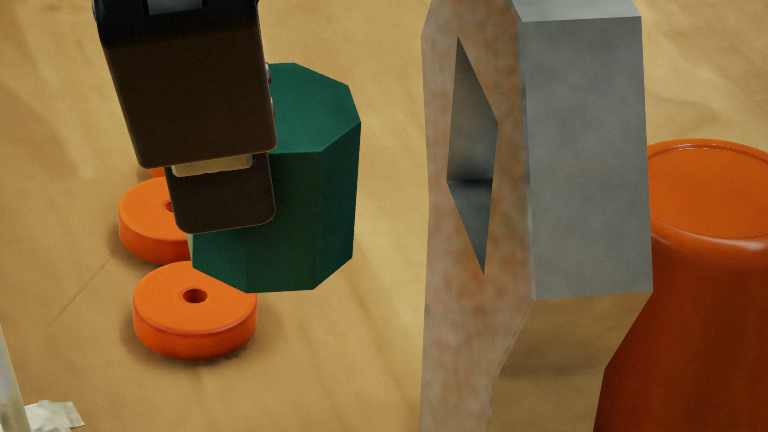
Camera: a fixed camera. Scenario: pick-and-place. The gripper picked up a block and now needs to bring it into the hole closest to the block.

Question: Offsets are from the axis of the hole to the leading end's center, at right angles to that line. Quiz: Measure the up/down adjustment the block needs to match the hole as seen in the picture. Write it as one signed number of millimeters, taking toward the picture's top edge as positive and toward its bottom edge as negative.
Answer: +3 mm

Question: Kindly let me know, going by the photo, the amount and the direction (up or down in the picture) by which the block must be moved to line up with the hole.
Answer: Up, 3 mm

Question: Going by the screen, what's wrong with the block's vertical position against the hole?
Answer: It's low

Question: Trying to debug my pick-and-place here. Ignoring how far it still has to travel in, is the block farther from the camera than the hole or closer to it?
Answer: Closer
